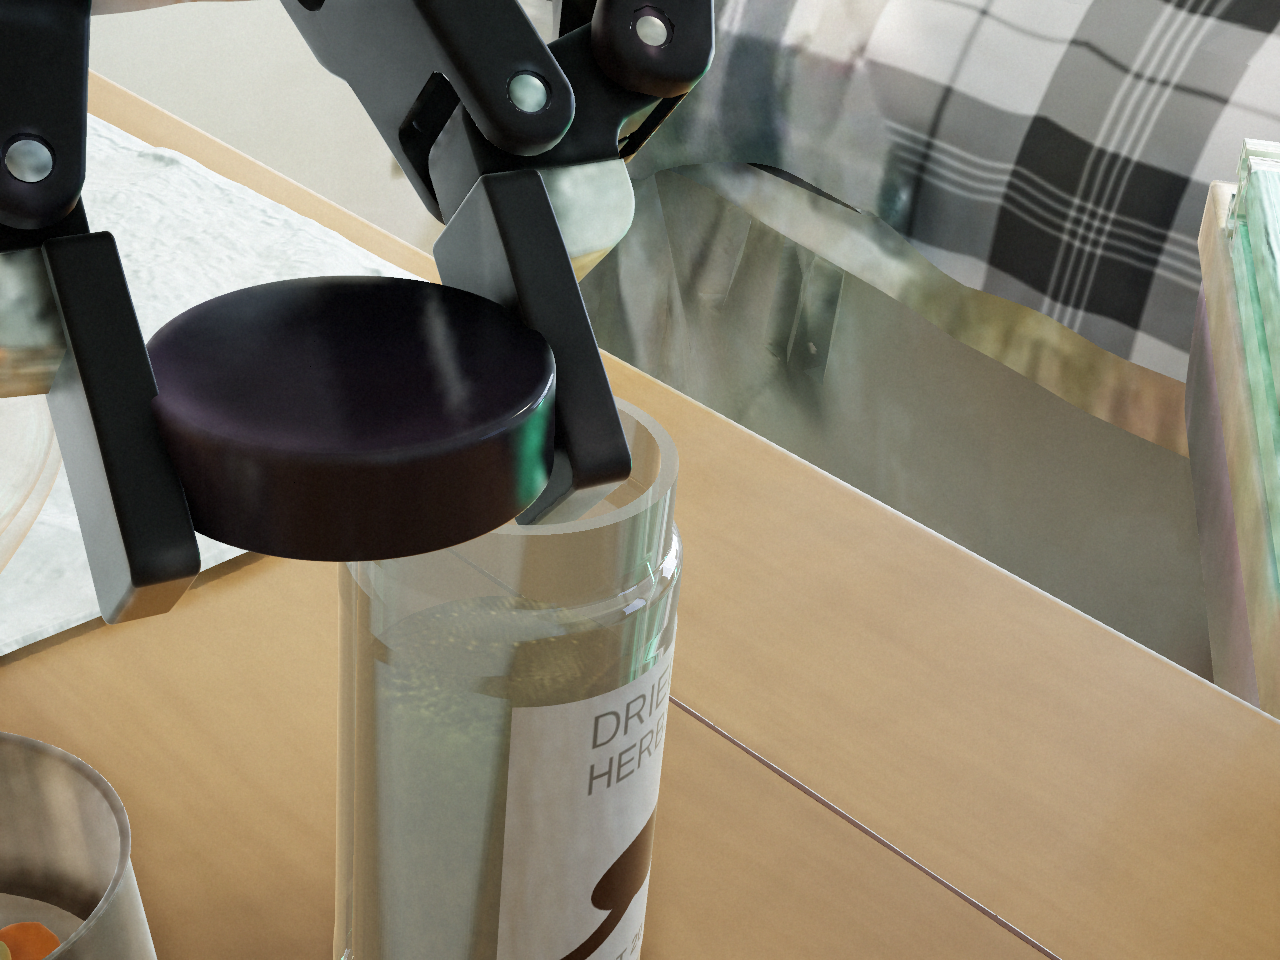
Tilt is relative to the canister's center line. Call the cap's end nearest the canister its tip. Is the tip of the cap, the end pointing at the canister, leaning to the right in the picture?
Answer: Yes

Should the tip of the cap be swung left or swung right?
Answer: It should be swung left.

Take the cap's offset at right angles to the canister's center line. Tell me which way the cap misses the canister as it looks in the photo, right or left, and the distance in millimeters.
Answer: Left, 19 millimeters

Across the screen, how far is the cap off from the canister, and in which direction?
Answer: 19 mm to the left

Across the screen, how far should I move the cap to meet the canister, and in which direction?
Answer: 19 mm to the right

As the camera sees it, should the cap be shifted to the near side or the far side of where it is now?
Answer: the far side

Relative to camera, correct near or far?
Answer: Far

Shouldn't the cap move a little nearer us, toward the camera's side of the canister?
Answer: No
